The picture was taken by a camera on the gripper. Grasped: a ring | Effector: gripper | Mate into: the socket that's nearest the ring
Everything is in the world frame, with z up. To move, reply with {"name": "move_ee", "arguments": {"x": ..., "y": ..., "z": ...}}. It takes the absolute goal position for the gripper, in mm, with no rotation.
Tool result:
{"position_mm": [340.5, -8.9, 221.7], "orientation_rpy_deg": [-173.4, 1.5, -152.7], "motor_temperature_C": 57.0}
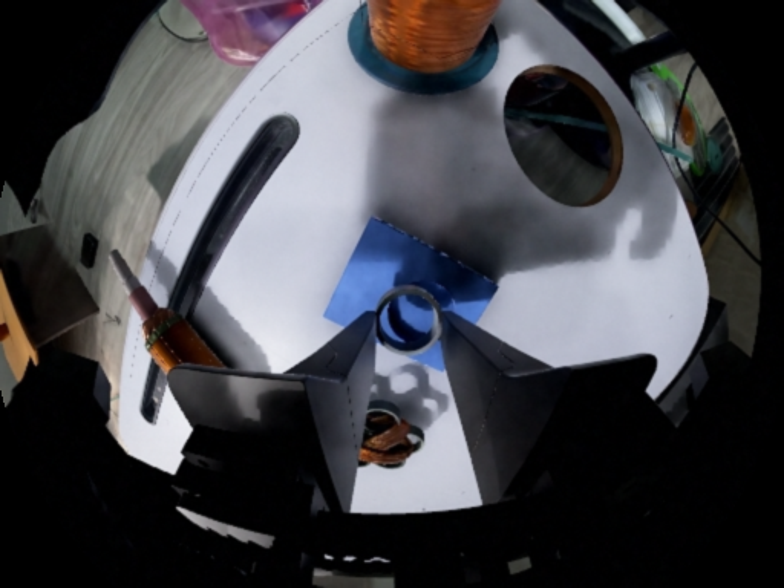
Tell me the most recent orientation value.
[-173.4, 1.5, -152.7]

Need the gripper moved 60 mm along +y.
{"name": "move_ee", "arguments": {"x": 340.5, "y": 51.1, "z": 221.7}}
